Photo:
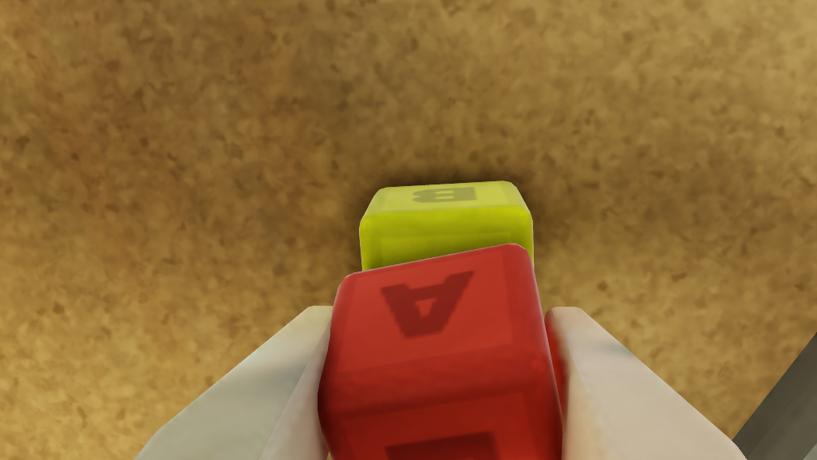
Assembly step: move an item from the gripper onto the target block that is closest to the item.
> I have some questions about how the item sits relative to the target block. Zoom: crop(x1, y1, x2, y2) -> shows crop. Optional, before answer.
crop(260, 50, 670, 460)
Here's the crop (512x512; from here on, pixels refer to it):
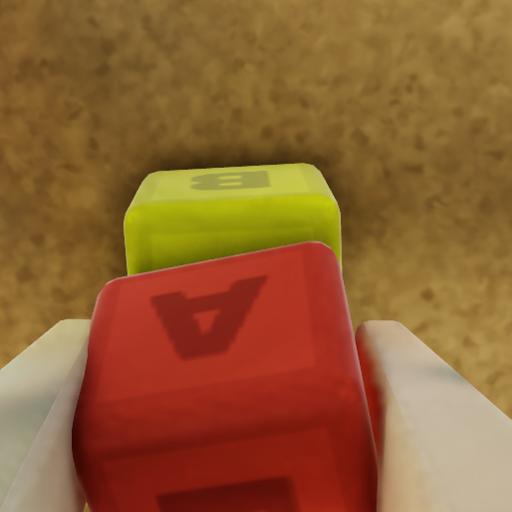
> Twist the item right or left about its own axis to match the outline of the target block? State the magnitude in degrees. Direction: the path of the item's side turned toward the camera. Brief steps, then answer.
Across its leading end, its midline runs from (132, 366) to (347, 329)
Matched to the target block, that would run from (128, 351) to (349, 344)
So it's rolled about 10° left
So: Right, 10°
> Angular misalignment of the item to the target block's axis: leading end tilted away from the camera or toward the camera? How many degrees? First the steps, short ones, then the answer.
If it were straight, the item would be seen about 22° from end-on
It's seen about 36° from end-on
Its back end leans 36 - 22 = 14° away from the camera, so its leading end points toward the camera
So: Toward, 14°
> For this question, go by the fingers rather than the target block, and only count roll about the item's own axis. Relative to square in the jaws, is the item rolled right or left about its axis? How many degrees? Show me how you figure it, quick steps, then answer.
Across its leading end, its midline runs from (132, 366) to (347, 329)
Square in the fingers, that would run from (127, 347) to (349, 349)
So it's rolled about 13° left
So: Left, 13°
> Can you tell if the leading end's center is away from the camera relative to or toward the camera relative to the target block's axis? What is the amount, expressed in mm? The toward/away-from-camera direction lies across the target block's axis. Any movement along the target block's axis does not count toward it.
Away, 3.2 mm
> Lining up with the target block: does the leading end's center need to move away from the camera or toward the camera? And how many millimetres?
Toward, 3.2 mm
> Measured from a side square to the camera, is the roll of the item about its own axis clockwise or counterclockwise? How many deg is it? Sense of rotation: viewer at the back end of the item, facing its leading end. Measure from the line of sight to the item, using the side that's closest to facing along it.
Counterclockwise, 13°
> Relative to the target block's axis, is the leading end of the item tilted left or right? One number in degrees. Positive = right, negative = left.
+1
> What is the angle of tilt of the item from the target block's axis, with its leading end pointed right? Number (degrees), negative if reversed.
+1
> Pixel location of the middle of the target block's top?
(235, 308)
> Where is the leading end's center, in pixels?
(237, 348)
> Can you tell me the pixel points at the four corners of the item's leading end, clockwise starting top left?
(100, 276), (328, 232), (365, 415), (160, 447)
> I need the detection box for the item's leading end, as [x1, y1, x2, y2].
[100, 232, 365, 447]
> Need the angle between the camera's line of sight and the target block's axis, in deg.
19°
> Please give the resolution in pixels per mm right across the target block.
6.3
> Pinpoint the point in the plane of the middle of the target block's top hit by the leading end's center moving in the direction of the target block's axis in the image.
(237, 327)
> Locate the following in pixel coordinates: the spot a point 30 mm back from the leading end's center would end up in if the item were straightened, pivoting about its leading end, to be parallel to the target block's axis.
(239, 445)
